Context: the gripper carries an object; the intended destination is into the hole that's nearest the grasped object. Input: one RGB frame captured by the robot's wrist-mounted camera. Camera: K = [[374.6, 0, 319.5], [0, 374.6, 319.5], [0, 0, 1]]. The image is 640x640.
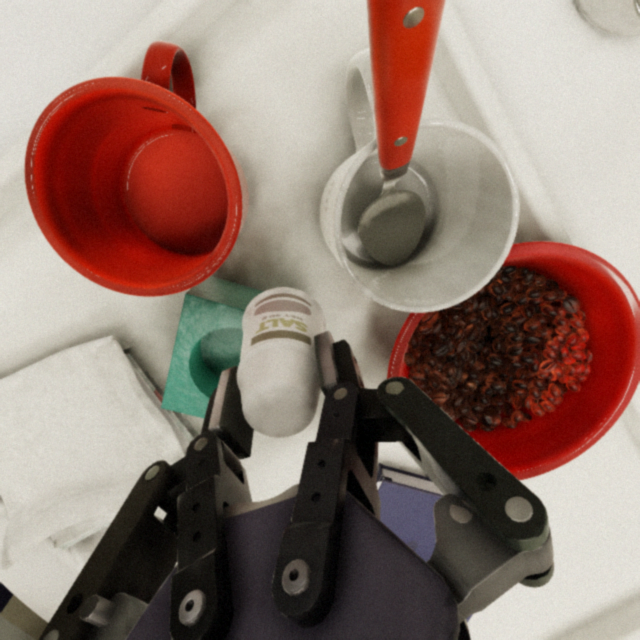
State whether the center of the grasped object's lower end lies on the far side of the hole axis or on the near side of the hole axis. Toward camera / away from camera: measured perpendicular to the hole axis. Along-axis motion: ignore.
Near side

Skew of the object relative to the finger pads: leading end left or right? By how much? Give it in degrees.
1° left

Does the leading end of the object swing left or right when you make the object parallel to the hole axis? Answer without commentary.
Right

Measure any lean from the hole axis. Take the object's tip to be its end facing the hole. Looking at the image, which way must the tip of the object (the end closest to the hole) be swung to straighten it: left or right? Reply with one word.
right

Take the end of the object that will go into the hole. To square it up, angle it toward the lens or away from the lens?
Away from the lens

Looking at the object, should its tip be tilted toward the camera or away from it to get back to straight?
away
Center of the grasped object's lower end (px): (284, 325)
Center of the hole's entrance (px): (232, 367)
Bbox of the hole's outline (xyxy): [189, 327, 275, 404]
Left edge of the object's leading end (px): (243, 315)
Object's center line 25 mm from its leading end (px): (283, 349)
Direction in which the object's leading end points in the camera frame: [-0.06, -0.47, 0.88]
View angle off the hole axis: 27°
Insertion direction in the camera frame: [-0.05, -0.32, 0.95]
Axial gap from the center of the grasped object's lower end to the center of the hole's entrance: 11.4 mm
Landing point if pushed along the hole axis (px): (285, 318)
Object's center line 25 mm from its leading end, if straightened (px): (282, 342)
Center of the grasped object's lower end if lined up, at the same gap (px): (228, 376)
